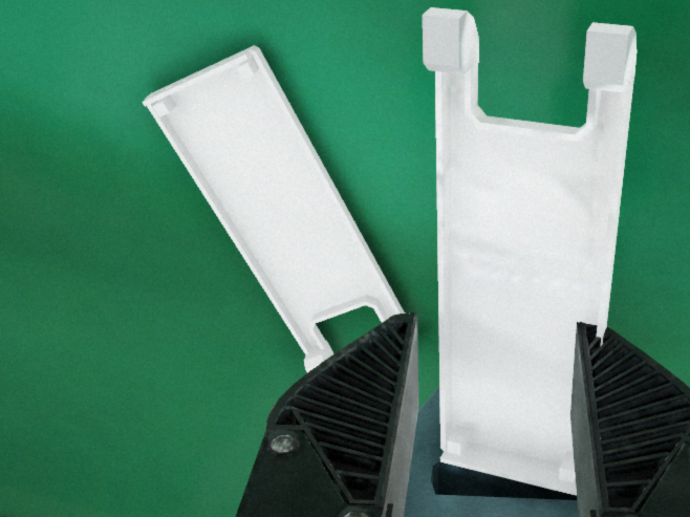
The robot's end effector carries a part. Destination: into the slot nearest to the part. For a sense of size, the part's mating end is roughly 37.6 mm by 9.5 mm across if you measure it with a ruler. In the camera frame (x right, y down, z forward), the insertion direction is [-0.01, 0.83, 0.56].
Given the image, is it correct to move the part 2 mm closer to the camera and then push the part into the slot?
Not yet. Roll the part 17° counterclockwise, as seen from its back end. Then make that move, and push it straight in.
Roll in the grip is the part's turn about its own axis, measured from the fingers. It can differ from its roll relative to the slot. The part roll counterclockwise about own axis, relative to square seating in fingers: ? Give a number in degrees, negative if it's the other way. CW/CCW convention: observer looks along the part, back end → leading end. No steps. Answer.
-18
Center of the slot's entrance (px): (511, 480)
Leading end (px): (512, 466)
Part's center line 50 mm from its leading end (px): (520, 290)
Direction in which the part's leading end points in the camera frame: [-0.01, 0.83, 0.55]
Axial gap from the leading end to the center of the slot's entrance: 3 mm
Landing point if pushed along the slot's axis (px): (512, 476)
